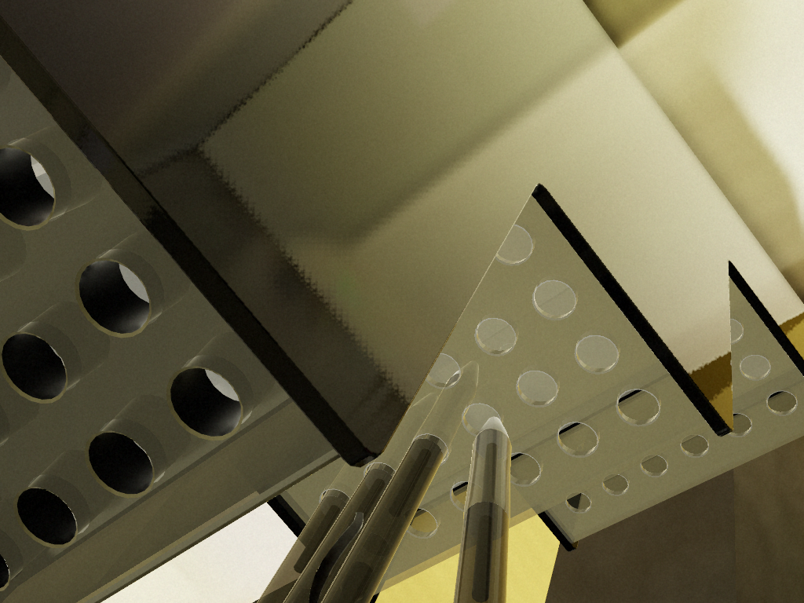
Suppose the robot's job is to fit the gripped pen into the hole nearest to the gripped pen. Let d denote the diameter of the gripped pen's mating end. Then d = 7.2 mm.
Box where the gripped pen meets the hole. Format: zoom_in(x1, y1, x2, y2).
zoom_in(410, 370, 530, 490)
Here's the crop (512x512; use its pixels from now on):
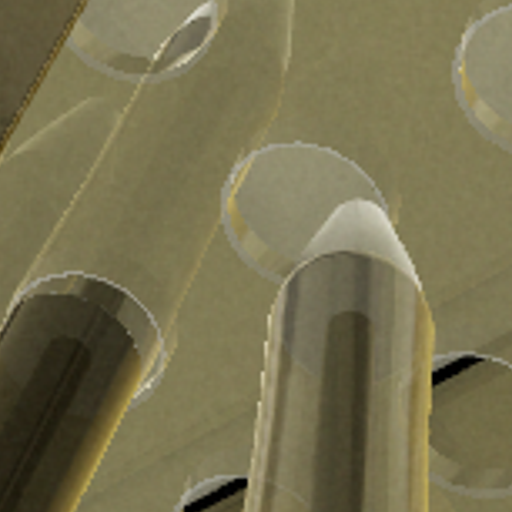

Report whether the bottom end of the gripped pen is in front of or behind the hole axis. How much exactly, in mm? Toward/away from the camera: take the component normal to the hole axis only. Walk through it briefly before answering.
Leading end at x=359, y=218, hole at x=305, y=217
Gap along the axis ≈ 2.3 mm
Pushed straight in, it lands at x=366, y=201
Its miss has a component of 39.6 px toward the viewer
Scale that way ≈ 12.35 px/mm
Offset = 39.6 / 12.35 = 3.2 mm
So: in front, 3.2 mm

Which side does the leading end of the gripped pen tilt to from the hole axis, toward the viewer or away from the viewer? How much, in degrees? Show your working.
If it were straight, the gripped pen would be seen about 33° from end-on
It's seen about 25° from end-on
Its back end leans 33 - 25 = 8° toward the viewer, so its leading end points away from the viewer
So: away, 8°

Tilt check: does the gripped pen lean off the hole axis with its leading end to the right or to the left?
left

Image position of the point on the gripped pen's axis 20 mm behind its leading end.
x=348, y=353

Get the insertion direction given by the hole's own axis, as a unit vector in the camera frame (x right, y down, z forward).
[0.30, -0.38, 0.87]

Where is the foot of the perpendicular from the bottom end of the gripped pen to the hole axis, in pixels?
x=297, y=233

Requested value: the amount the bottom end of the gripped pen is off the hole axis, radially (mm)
4.7 mm
